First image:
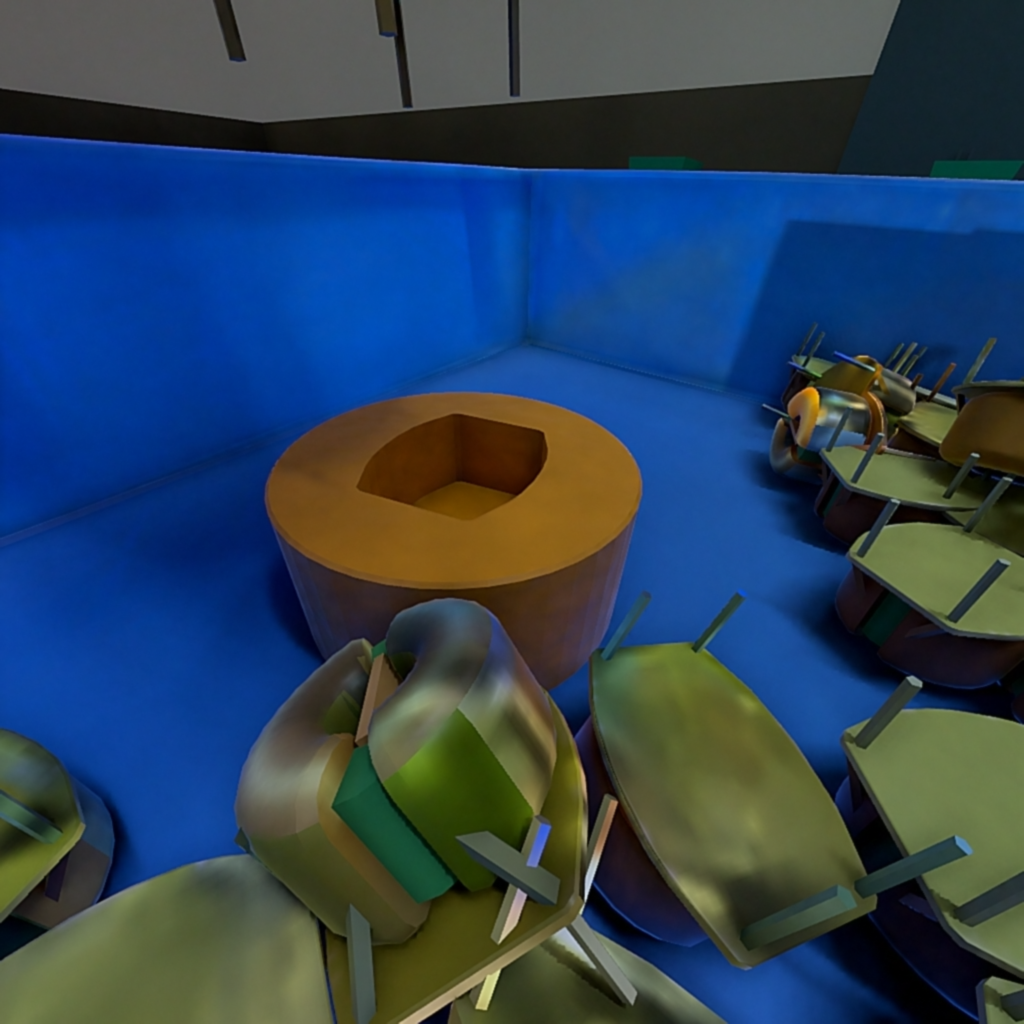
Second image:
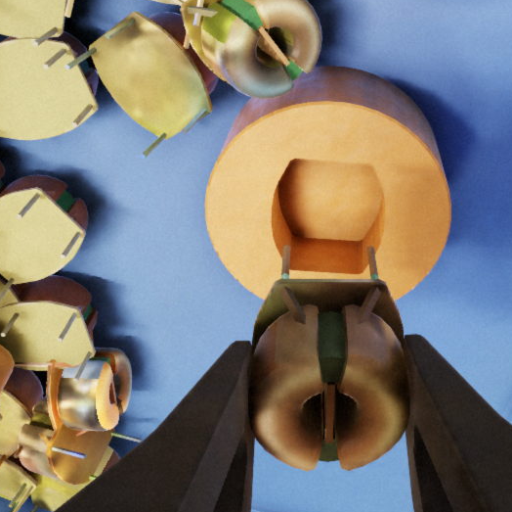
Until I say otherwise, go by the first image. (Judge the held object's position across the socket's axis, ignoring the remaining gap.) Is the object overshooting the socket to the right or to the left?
left

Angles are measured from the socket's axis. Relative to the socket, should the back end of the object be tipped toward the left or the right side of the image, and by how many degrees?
Toward the right side, 3 degrees

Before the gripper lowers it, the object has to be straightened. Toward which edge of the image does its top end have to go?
Right

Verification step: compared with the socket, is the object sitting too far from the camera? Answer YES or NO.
NO

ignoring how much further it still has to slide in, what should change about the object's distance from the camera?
make it farther

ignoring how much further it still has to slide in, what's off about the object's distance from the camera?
it's too close
